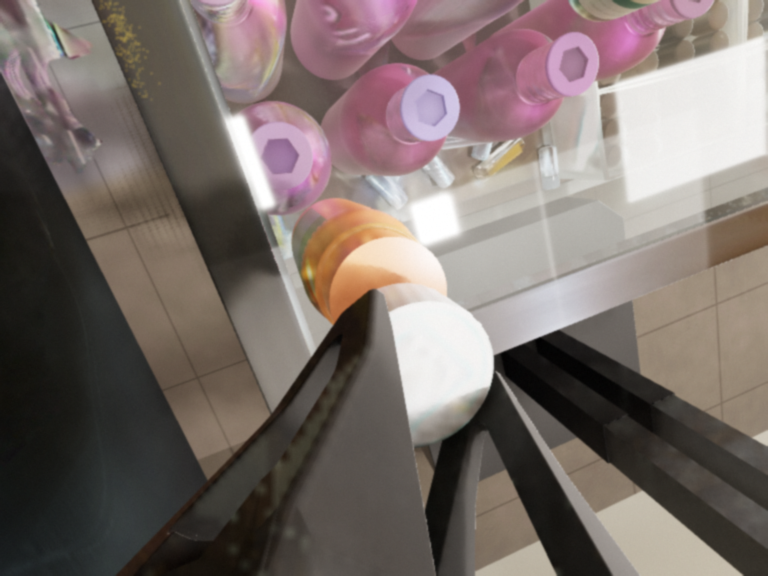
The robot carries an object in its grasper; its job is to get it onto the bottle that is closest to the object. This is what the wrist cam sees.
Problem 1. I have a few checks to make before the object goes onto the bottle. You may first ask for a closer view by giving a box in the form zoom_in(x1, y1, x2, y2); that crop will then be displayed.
zoom_in(190, 140, 520, 470)
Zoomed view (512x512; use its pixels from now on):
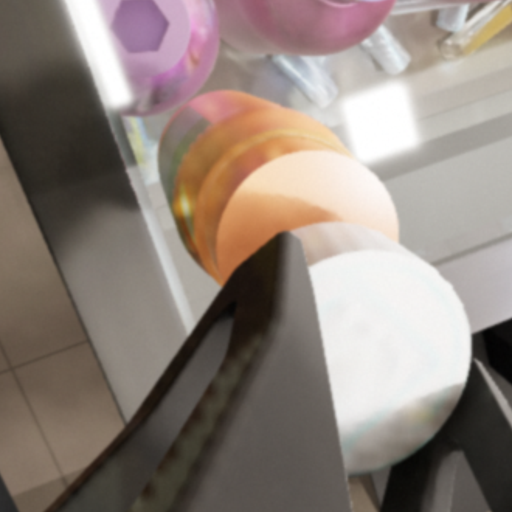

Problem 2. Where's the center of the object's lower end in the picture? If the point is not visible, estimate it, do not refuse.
(325, 325)

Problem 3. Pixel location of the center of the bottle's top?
(310, 244)

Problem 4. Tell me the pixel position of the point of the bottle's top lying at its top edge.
(310, 149)

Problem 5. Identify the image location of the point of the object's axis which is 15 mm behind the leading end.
(351, 358)

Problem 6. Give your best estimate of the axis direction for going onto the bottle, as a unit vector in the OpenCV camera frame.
[-0.25, -0.25, 0.94]

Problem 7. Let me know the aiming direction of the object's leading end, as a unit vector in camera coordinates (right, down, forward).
[-0.26, -0.25, 0.93]

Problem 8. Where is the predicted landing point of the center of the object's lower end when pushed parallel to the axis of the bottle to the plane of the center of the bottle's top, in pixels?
(307, 301)

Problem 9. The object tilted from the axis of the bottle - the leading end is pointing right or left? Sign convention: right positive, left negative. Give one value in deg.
-0.9

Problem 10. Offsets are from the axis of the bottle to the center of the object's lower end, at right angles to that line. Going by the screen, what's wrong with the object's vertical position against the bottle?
It's low

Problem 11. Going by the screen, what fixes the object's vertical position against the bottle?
Bring it higher

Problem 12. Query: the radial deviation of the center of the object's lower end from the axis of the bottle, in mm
12.5 mm
